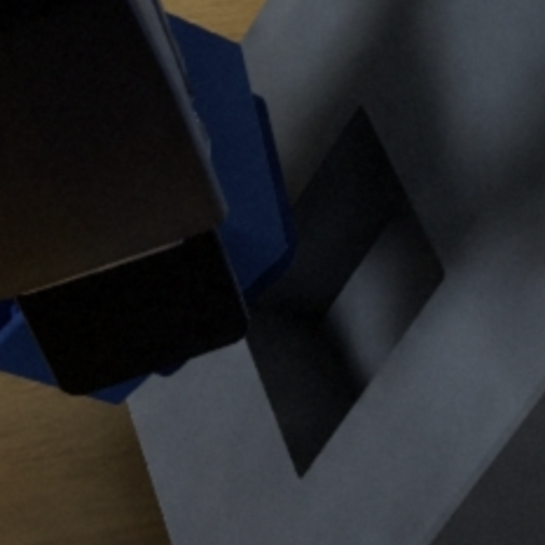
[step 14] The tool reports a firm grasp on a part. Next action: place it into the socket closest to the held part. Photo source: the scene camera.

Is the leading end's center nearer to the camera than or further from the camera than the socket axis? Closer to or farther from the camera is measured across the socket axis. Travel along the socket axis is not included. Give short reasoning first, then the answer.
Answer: Leading end at [213, 235], socket at [331, 288]
Gap along the axis ≈ 14.7 mm
Pushed straight in, it lands at [317, 265]
Its miss has a component of 19.3 px further from the camera
Scale that way ≈ 4.37 px/mm
Offset = 19.3 / 4.37 = 4.4 mm
Answer: Further
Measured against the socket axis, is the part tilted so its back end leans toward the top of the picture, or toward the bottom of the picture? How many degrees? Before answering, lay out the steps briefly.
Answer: Leading end at [213, 235]
10 mm back along its center line: [143, 210]
If it were straight, that would be at [138, 214]
The difference has a component of 5.8 px toward the top of the picture
At about 8.78 px/mm, that's 5.8 / 8.78 = 0.7 mm
Its back end leans asin(0.7 / 10) = 4° that way, so its leading end points toward the bottom of the picture
Answer: 4 deg up
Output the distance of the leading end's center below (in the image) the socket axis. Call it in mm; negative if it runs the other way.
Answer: -2.3
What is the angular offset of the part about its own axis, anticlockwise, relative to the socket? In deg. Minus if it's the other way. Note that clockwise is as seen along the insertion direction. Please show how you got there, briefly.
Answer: Across its leading end, its midline runs from [145, 299] to [283, 169]
Matched to the socket, that would run from [150, 315] to [278, 153]
So it's rolled about 11° clockwise
Answer: -11
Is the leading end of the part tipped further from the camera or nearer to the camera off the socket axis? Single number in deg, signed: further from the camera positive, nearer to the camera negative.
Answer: +5
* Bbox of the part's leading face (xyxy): [131, 85, 304, 388]
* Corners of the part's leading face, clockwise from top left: [131, 215], [264, 85], [304, 258], [161, 388]
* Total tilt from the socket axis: 6 deg
